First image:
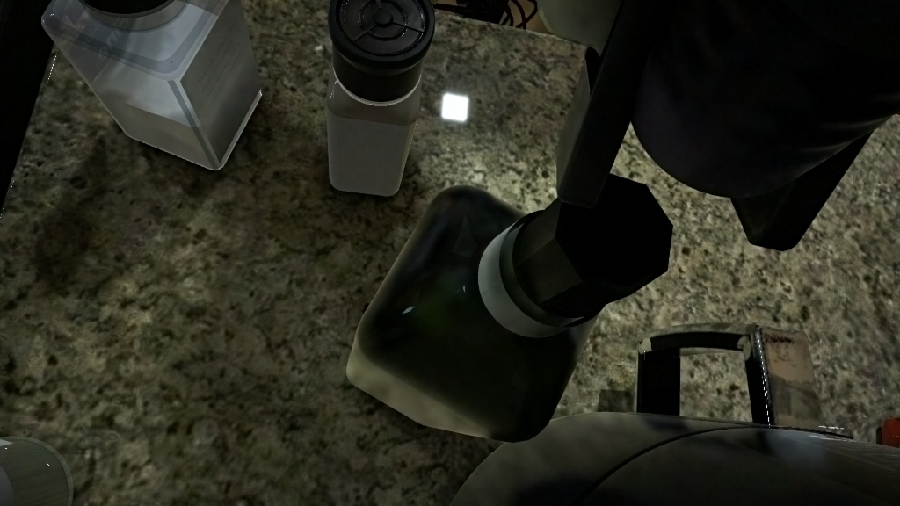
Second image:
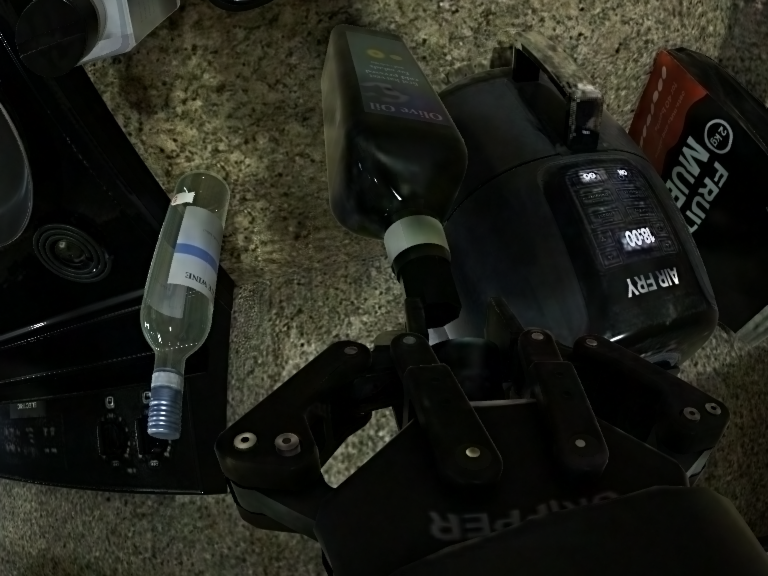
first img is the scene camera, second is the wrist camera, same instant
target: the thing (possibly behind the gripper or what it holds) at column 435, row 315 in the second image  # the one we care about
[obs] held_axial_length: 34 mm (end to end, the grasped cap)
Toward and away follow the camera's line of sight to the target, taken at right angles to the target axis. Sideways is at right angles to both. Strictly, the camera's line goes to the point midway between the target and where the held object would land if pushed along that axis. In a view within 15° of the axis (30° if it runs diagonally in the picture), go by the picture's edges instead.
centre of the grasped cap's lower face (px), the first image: (722, 108)
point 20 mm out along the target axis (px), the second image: (445, 354)

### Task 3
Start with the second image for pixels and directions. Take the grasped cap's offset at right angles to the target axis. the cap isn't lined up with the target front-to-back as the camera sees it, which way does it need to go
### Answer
back, away from the camera
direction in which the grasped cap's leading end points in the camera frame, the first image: [-0.03, 0.27, 0.96]

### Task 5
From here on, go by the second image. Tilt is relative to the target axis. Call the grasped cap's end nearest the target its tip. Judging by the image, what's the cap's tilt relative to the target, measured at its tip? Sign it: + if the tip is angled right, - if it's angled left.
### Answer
9°

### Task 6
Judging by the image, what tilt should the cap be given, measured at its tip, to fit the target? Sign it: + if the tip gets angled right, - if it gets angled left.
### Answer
-9°
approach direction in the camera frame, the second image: [-0.15, -0.81, 0.57]
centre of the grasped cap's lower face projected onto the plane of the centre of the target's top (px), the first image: (638, 173)

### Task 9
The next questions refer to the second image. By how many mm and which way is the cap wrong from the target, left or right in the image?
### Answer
6.2 mm right

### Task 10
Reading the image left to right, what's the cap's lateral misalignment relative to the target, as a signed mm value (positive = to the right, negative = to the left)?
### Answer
+6.2 mm
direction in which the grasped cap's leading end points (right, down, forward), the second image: [0.01, -0.84, 0.55]
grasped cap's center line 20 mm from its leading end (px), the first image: (800, 27)
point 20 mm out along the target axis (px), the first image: (672, 195)
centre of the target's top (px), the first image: (615, 231)
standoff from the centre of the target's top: 27.0 mm
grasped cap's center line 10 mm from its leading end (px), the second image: (462, 378)
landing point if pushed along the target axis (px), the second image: (445, 298)
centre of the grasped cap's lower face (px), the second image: (460, 354)

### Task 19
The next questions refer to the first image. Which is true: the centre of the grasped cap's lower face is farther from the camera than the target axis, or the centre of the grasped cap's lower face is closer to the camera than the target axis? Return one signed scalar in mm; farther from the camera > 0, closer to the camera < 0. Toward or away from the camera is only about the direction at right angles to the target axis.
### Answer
+12.4
